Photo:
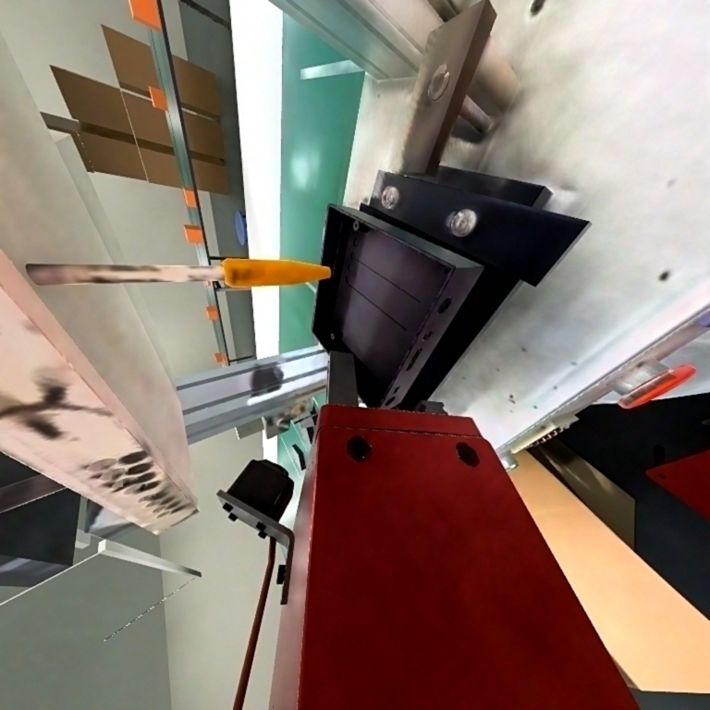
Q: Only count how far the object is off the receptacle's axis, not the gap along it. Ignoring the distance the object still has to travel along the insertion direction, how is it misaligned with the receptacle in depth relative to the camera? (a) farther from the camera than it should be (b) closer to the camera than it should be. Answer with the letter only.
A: b
